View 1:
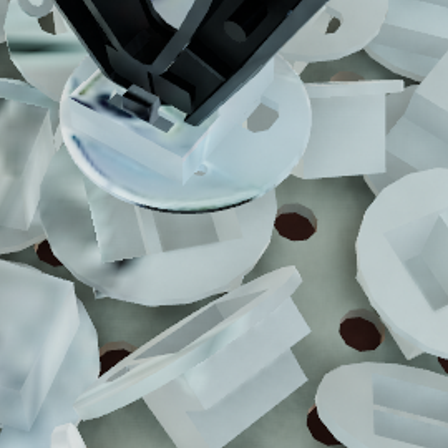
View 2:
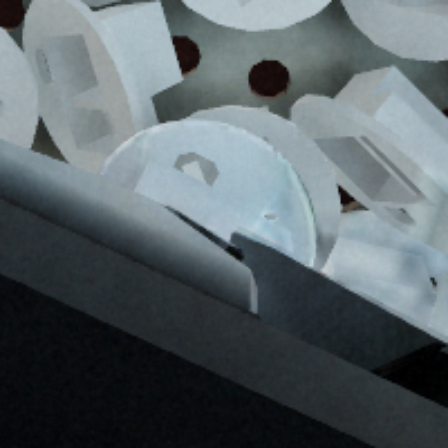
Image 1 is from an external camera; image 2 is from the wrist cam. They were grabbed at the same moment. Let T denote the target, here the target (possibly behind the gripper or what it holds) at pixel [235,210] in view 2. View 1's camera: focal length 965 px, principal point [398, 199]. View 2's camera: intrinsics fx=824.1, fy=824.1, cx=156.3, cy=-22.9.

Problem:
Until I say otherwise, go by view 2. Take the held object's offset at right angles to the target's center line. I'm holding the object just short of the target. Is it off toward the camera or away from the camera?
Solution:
It's off toward the camera.

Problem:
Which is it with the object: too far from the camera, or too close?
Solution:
Too close to the camera, 2 mm.

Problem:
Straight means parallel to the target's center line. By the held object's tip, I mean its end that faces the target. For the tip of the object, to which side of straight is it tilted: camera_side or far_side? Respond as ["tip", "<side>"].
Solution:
["tip", "camera_side"]

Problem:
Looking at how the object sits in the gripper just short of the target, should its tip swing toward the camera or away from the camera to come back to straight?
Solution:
Its tip should swing 4° away from the camera.

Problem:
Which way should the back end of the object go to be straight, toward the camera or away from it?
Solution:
Toward the camera, by 4°.

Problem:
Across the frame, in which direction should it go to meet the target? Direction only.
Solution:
right

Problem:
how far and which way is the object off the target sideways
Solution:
5 mm left
